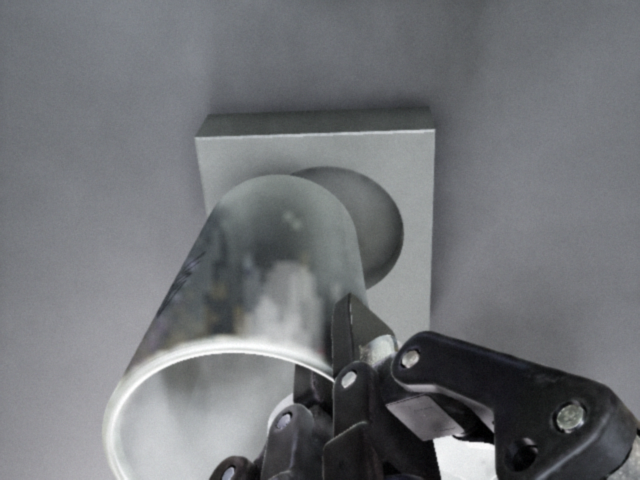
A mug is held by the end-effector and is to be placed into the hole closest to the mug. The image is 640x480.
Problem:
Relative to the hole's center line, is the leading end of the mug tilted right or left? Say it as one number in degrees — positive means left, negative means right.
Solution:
1

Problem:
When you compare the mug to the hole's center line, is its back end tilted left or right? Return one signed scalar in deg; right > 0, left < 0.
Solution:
1
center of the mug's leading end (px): (281, 241)
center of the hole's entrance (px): (327, 235)
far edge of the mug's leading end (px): (273, 301)
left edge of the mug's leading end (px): (207, 230)
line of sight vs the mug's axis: 31°
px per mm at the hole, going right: 2.1
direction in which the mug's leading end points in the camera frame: [0.04, -0.50, 0.86]
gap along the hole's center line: 10.6 mm
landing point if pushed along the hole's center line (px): (284, 229)
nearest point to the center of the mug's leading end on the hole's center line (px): (326, 247)
